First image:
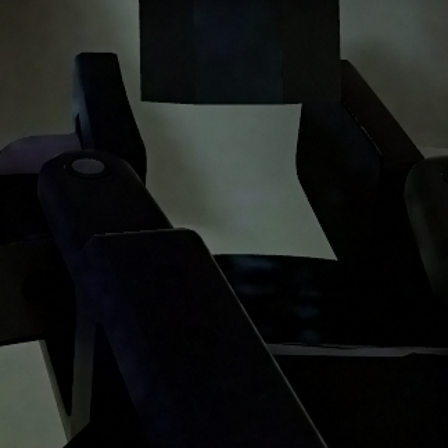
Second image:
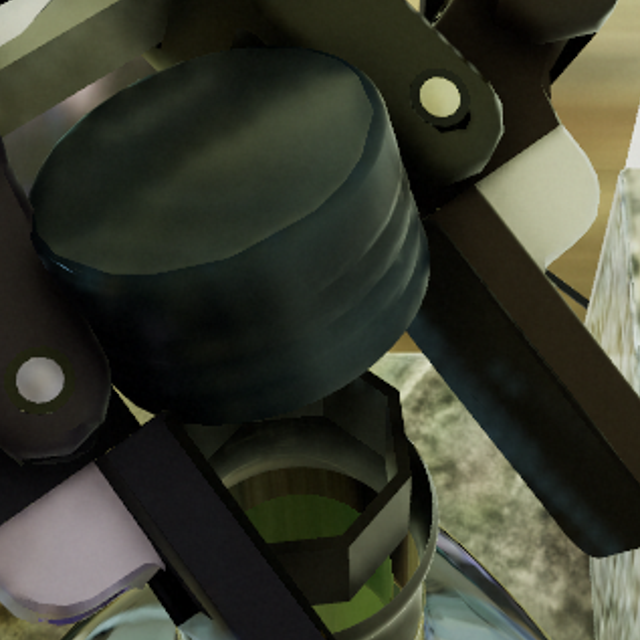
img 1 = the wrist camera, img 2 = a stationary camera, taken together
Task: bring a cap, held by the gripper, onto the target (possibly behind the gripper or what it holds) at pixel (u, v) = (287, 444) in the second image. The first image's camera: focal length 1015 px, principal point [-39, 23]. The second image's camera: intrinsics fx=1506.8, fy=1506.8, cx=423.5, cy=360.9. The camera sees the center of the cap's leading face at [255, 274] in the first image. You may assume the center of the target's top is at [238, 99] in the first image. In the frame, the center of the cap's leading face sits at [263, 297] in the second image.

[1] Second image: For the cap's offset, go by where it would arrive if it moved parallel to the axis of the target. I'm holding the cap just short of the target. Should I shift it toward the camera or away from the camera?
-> I should shift it toward the camera.
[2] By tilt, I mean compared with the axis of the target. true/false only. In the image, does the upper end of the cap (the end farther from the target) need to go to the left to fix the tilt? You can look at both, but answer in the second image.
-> false
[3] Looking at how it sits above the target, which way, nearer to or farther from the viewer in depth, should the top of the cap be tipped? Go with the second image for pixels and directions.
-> Toward the viewer
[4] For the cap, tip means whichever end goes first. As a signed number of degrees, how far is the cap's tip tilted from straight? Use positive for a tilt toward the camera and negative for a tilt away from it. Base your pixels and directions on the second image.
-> +15°
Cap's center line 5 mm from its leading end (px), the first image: [257, 313]
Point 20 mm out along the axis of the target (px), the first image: [241, 248]
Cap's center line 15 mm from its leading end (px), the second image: [209, 172]
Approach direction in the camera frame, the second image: [-0.04, 0.53, 0.85]
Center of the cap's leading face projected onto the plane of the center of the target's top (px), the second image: [274, 417]
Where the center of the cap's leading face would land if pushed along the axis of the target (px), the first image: [251, 100]
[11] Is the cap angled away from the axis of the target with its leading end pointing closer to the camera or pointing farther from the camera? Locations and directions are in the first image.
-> Farther
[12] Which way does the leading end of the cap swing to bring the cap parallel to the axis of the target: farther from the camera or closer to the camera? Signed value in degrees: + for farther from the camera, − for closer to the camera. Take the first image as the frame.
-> -21
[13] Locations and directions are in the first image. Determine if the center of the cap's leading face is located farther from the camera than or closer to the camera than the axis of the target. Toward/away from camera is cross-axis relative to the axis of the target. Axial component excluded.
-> Closer
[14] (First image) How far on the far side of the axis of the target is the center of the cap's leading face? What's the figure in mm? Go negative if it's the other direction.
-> -3
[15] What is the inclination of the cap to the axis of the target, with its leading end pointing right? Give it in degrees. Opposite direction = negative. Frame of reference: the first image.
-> -1
